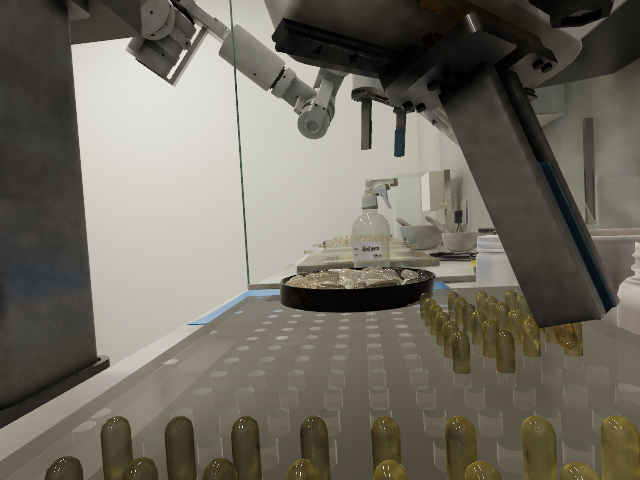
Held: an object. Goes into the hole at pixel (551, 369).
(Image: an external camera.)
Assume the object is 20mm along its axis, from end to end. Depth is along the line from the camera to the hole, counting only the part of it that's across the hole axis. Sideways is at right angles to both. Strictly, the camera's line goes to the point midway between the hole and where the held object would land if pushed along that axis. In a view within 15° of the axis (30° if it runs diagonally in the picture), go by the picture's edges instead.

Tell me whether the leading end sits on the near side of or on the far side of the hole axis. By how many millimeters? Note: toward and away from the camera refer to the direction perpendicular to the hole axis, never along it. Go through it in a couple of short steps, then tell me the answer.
Leading end at [570, 348], hole at [551, 369]
Gap along the axis ≈ 8.4 mm
Pushed straight in, it lands at [570, 372]
Its miss has a component of 0.7 px to the near side
Scale that way ≈ 1.01 px/mm
Offset = 0.7 / 1.01 = 0.7 mm
Final answer: 0.7 mm to the near side
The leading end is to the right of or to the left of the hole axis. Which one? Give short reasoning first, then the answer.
Leading end at [570, 348], hole at [551, 369]
Gap along the axis ≈ 8.4 mm
Pushed straight in, it lands at [570, 372]
Its miss has a component of 20.0 px right
Scale that way ≈ 3.39 px/mm
Offset = 20.0 / 3.39 = 5.9 mm
Final answer: Right
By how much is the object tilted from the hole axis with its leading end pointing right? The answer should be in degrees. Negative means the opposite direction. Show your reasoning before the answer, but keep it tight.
Leading end at [570, 348]
10 mm back along its center line: [561, 320]
If it were straight, that would be at [569, 320]
The difference has a component of 8.3 px left
At about 3.43 px/mm, that's 8.3 / 3.43 = 2.4 mm
Its tail end leans asin(2.4 / 10) = 14° that way, so its leading end points right
Final answer: 14
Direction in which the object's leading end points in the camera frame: [0.23, 0.96, -0.14]
